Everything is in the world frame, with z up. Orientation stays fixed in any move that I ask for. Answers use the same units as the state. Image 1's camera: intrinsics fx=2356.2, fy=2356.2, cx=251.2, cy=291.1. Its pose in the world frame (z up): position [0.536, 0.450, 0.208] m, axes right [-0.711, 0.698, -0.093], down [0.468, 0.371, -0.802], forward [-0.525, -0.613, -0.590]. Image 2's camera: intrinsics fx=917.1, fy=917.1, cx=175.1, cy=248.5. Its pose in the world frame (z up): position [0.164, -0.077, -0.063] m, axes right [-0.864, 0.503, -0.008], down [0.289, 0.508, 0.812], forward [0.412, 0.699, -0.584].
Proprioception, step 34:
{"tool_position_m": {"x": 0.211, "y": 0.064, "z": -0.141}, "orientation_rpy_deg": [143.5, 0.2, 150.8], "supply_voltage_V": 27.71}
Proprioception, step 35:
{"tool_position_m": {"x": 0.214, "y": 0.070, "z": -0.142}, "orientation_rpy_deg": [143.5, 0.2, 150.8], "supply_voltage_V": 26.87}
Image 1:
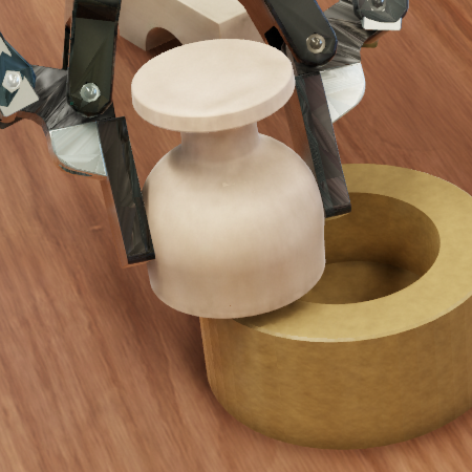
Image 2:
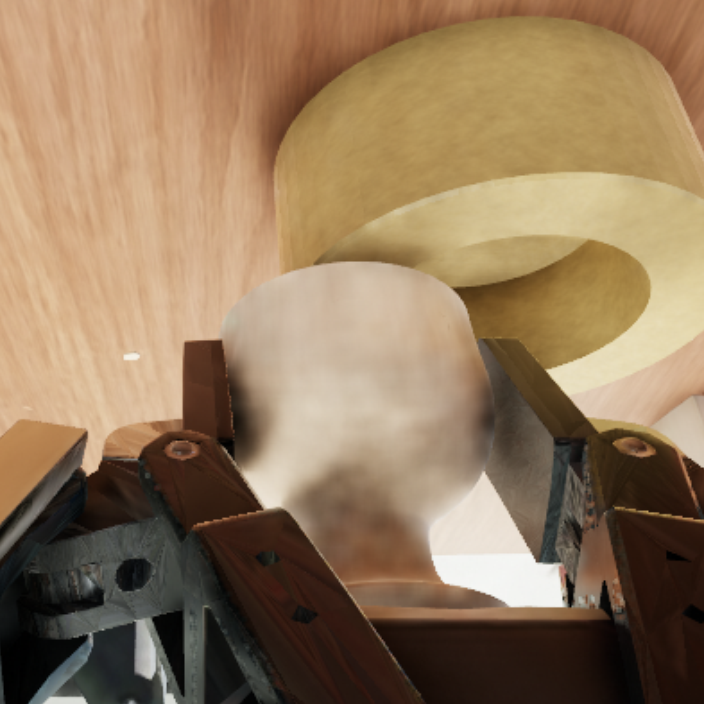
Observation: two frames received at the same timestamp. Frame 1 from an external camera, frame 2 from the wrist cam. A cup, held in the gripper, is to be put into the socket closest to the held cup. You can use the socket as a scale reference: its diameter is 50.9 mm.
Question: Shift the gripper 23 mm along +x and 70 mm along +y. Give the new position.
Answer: {"x": 0.237, "y": 0.140, "z": -0.142}
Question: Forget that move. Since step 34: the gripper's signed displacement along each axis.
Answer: {"x": 0.003, "y": 0.006, "z": -0.001}
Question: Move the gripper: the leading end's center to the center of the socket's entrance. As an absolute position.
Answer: {"x": 0.187, "y": 0.082, "z": -0.144}
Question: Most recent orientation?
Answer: [143.5, 0.2, 150.8]
